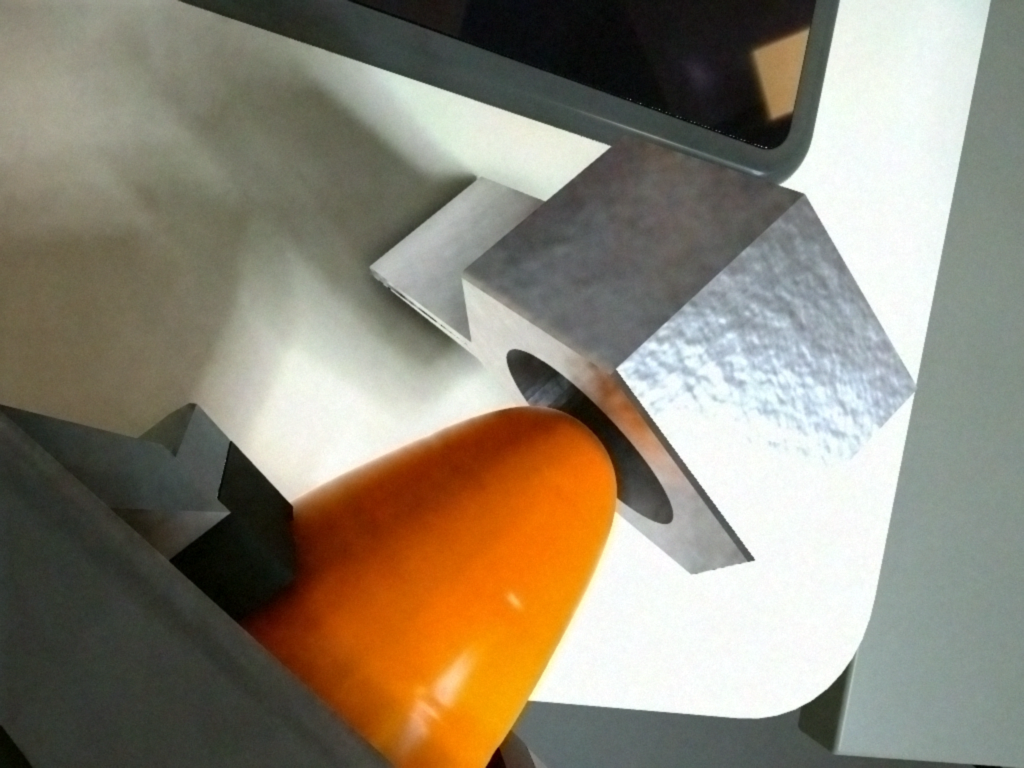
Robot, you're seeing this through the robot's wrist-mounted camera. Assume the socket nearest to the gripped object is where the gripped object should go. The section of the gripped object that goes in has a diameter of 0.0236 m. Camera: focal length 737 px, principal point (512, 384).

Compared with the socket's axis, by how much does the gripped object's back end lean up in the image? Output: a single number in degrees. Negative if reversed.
0
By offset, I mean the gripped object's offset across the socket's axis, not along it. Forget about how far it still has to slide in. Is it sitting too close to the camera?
Yes
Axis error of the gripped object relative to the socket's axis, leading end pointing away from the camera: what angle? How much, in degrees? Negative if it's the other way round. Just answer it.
-1
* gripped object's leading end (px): (591, 434)
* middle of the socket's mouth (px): (585, 437)
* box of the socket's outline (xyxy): [506, 349, 673, 523]
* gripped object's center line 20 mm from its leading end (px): (461, 555)
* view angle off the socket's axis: 77°
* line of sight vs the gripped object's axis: 78°
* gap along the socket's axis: 1 mm
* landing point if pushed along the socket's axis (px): (598, 428)
